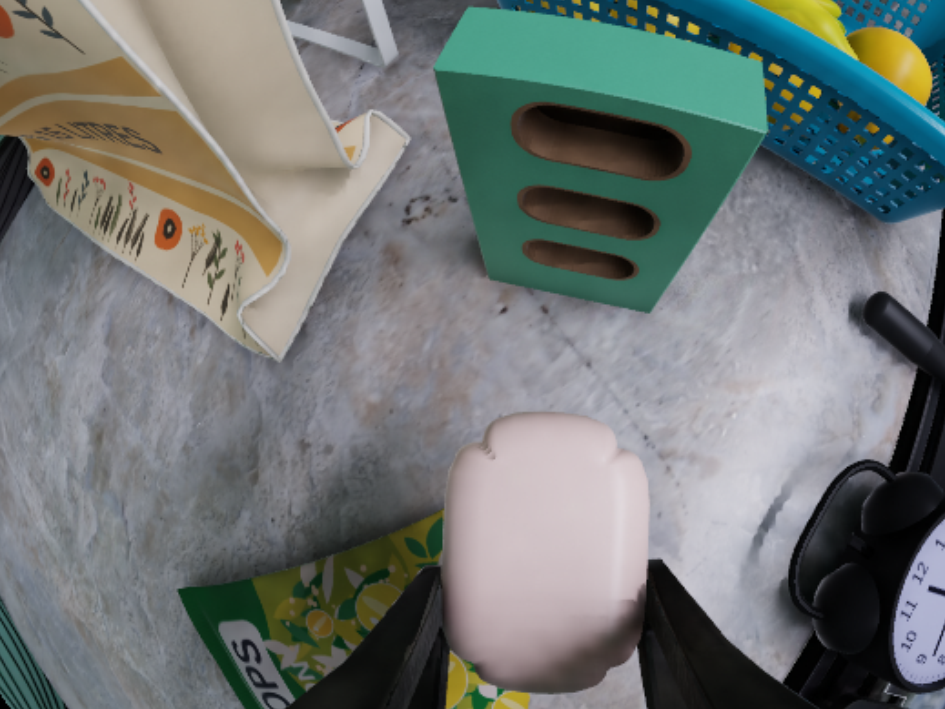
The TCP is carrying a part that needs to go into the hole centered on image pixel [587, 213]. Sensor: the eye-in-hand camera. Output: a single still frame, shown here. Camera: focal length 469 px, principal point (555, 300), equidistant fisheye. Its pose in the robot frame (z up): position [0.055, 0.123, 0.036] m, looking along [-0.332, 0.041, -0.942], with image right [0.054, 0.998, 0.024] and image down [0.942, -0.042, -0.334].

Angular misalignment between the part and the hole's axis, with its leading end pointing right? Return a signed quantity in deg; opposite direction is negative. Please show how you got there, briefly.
Leading end at (550, 412)
50 mm back along its center line: (540, 641)
If it were straight, that would be at (499, 634)
The difference has a component of 41.8 px right
At about 4.82 px/mm, that's 41.8 / 4.82 = 8.7 mm
Its back end leans asin(8.7 / 50) = 10° that way, so its leading end points left
So: -10
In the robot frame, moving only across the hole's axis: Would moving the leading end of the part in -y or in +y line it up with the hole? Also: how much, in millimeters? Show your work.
Move right ≈ -1.4 mm, along [0.26, 0.96, -0.02]
Move away from the camera ≈ 29.0 mm, along [0.00, -0.01, -1.00]
y: -1.4 × 0.96 + 29.0 × -0.01 = -1.6 mm
So: -y, 1.6 mm
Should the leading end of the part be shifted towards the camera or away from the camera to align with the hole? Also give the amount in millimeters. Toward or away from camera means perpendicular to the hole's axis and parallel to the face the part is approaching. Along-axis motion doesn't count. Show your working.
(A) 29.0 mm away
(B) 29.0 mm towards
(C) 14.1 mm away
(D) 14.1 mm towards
Leading end at (550, 412), hole at (587, 213)
Gap along the axis ≈ 65.3 mm
Pushed straight in, it lands at (604, 160)
Its miss has a component of 55.4 px towards the camera
Scale that way ≈ 1.91 px/mm
Offset = 55.4 / 1.91 = 29.0 mm
So: A
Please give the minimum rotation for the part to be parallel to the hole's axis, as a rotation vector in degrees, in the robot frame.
[0, 1, -10]
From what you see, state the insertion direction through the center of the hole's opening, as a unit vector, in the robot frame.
[-0.96, 0.26, 0.00]
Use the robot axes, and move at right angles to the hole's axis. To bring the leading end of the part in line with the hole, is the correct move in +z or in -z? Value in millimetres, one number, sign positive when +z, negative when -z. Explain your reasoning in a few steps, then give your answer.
Move right ≈ -1.4 mm, along [0.26, 0.96, -0.02]
Move away from the camera ≈ 29.0 mm, along [0.00, -0.01, -1.00]
z: -1.4 × -0.02 + 29.0 × -1.0 = -29.0 mm
So: -29.0
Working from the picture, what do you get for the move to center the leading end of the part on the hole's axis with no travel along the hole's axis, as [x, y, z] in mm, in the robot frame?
[-0.5, -1.8, -29.0]
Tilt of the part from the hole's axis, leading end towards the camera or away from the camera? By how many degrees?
away, 1 deg
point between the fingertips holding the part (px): (543, 581)
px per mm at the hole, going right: 3.2
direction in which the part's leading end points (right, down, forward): [0.04, -0.94, 0.35]
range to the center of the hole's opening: 14.9 cm
